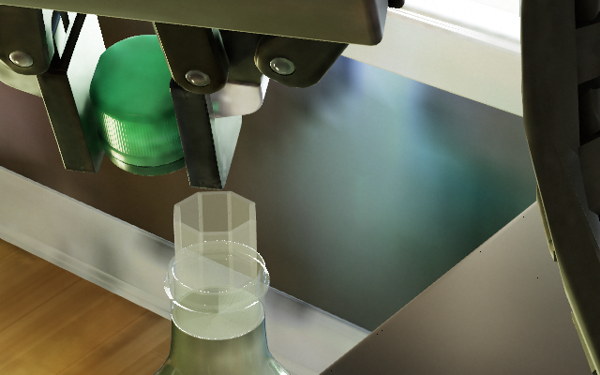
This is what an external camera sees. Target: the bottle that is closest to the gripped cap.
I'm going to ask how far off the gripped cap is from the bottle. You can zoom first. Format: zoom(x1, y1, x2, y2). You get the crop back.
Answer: zoom(0, 10, 360, 370)
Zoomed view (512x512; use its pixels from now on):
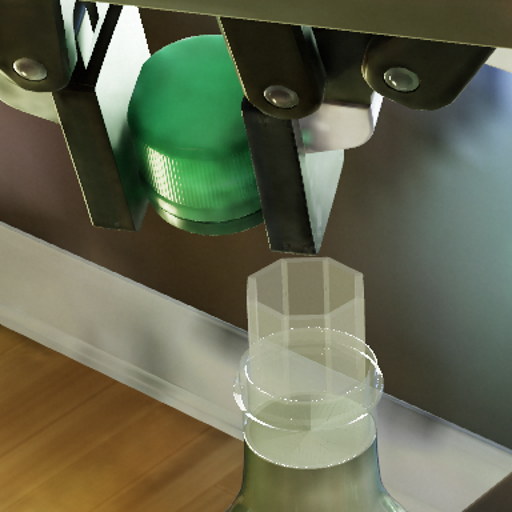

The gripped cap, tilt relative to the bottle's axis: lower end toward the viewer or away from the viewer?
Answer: away

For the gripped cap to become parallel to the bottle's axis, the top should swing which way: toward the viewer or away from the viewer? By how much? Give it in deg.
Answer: 22 degrees away

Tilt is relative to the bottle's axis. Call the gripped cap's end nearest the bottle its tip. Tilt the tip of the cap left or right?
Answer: Left

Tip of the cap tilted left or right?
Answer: Right

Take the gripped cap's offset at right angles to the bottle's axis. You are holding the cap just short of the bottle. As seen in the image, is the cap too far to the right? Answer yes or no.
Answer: No

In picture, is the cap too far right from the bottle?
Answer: No
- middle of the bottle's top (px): (305, 287)
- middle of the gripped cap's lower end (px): (221, 174)
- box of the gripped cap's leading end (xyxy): [144, 114, 298, 236]
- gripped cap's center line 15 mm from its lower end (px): (209, 115)
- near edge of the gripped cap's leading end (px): (226, 235)
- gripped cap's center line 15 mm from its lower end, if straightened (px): (217, 92)
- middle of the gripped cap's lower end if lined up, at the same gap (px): (301, 170)
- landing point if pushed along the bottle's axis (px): (227, 291)
